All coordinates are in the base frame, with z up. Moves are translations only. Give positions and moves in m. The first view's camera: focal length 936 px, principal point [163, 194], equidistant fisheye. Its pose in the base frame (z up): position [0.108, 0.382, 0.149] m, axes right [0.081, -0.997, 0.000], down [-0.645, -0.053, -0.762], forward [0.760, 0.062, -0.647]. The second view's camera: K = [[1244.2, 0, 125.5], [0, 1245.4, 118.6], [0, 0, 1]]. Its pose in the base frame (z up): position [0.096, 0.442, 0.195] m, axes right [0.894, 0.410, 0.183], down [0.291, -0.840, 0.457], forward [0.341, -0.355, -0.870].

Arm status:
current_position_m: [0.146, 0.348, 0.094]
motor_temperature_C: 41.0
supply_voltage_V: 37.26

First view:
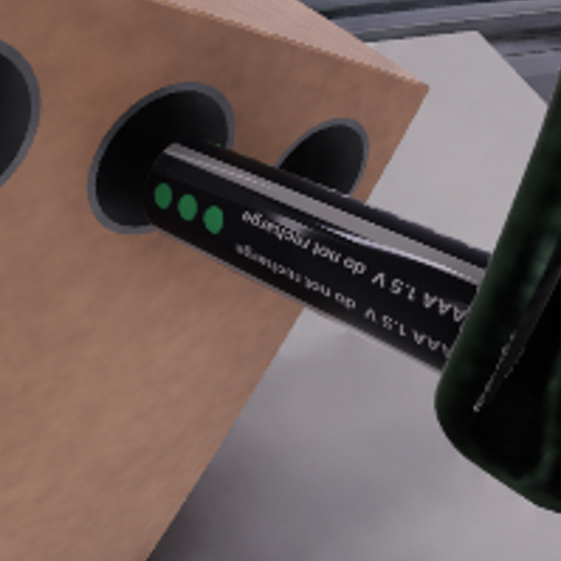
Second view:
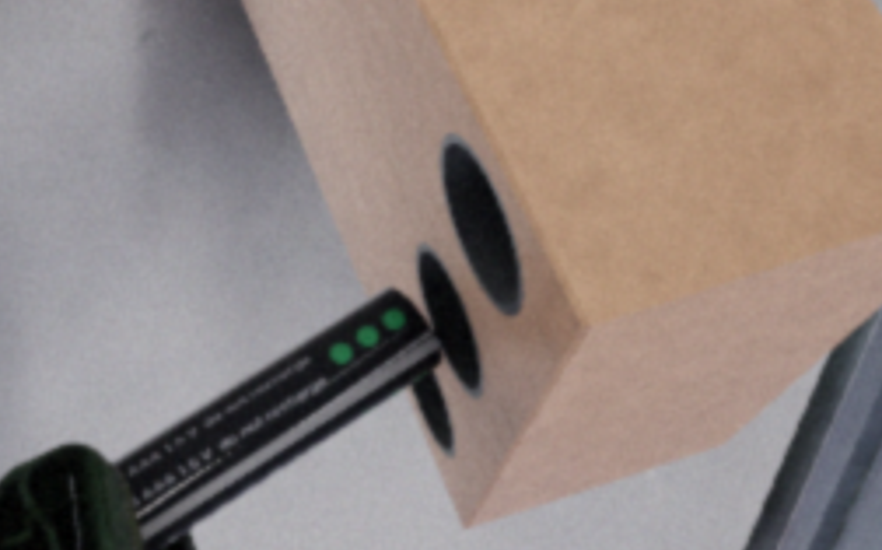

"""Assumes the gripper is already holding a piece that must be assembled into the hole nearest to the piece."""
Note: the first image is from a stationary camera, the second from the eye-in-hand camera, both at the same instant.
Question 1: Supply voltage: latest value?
37.26 V
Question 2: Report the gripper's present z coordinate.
0.094
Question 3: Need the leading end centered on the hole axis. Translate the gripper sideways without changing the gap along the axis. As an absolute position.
[0.146, 0.348, 0.095]
